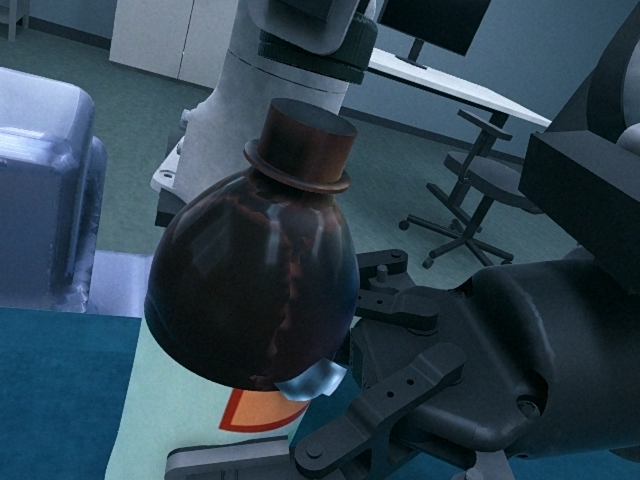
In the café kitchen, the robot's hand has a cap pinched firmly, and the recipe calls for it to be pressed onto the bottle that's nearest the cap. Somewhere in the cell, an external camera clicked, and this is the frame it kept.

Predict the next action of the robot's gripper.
Tilt the cap's upper end 4.6 degrees right and 9.6 degrees to the near side, pivoting on its leading end. Shift the cap 5 mm right and 2 mm to the near side. Then guide it straight on.
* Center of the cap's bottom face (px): [309, 70]
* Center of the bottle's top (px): [315, 115]
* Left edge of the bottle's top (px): [271, 99]
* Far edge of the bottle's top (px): [317, 106]
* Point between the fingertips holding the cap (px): [310, 22]
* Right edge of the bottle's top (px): [358, 131]
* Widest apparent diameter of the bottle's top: 92 px
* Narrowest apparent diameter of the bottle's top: 22 px
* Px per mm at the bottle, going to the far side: 0.9
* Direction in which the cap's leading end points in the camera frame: [-0.26, 0.92, 0.30]
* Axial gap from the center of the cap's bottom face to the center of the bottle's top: 10 mm
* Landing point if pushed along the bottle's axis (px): [297, 107]
